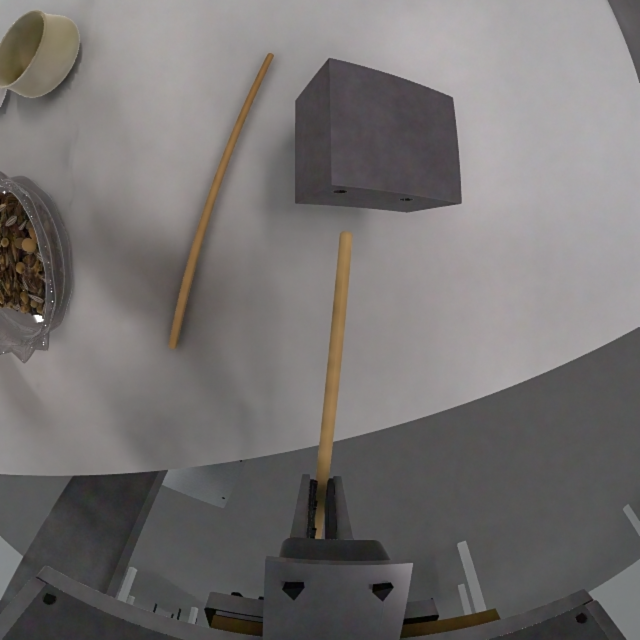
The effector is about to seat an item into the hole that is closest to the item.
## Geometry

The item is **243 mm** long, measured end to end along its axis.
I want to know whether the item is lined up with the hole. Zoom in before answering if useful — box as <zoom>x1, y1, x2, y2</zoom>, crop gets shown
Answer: <zoom>250, 160, 430, 340</zoom>
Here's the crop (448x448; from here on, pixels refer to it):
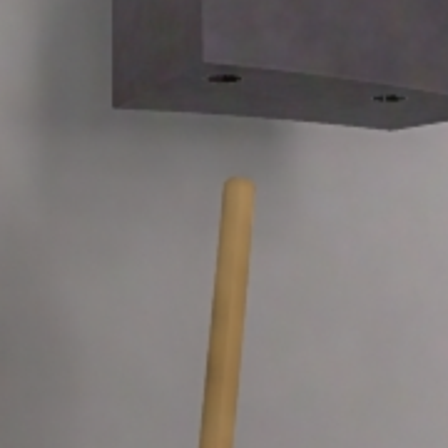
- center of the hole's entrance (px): (223, 79)
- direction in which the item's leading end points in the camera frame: [0.08, -0.97, -0.24]
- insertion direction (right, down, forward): [-0.01, -0.98, -0.18]
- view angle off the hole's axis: 78.0 degrees
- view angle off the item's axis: 88.0 degrees
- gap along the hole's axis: 16.8 mm
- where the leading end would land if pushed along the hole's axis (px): (238, 69)

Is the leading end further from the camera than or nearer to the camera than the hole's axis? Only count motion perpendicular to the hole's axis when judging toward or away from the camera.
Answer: nearer

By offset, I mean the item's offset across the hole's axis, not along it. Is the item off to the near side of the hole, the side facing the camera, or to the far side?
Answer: near

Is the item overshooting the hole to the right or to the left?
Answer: right

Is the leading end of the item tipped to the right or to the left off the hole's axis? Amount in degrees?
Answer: 5.2 degrees right

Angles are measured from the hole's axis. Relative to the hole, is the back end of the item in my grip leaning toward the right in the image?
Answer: No
